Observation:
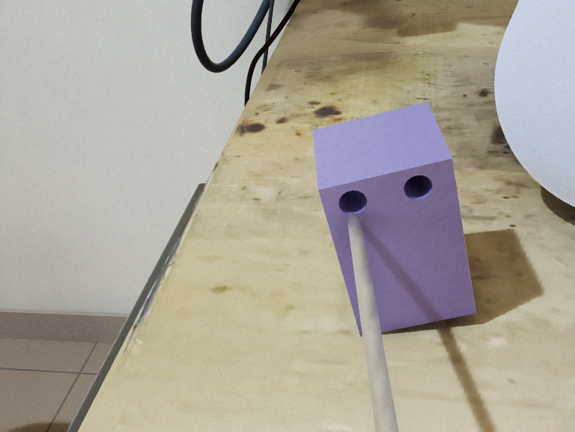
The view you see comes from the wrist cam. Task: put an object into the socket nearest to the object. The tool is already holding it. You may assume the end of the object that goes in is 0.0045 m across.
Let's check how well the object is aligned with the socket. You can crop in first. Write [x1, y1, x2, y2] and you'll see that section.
[320, 180, 430, 290]
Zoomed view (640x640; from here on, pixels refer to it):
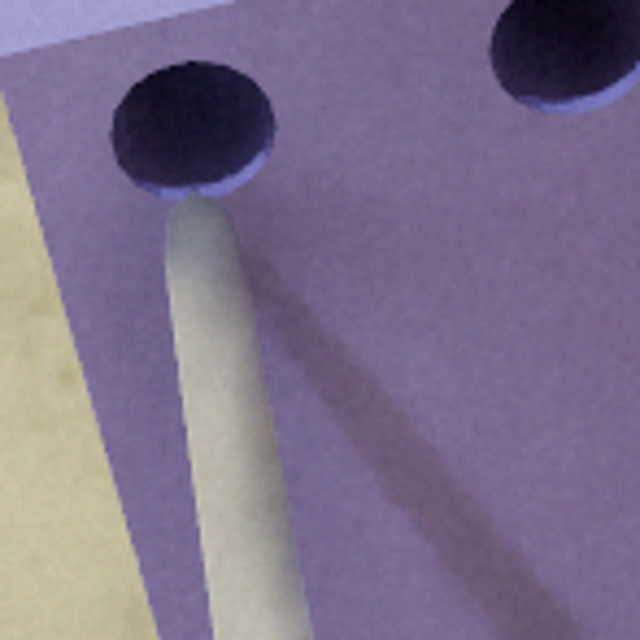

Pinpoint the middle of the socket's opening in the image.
(193, 131)

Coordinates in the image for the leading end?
(195, 200)

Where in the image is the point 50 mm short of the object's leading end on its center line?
(256, 590)

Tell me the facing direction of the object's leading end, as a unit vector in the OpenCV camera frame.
[0.03, -0.37, 0.93]

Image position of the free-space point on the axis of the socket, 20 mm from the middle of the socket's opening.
(226, 330)

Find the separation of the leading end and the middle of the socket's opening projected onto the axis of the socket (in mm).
0.3 mm

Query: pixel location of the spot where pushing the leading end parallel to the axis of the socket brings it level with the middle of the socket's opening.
(194, 198)

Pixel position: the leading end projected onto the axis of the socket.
(193, 134)

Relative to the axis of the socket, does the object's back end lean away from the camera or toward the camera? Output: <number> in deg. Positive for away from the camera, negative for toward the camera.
-12

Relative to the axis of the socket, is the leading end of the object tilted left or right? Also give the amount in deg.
0°

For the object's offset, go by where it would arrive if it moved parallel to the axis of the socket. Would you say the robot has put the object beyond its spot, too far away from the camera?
Yes

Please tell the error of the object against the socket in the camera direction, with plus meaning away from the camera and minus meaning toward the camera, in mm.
+4.6 mm
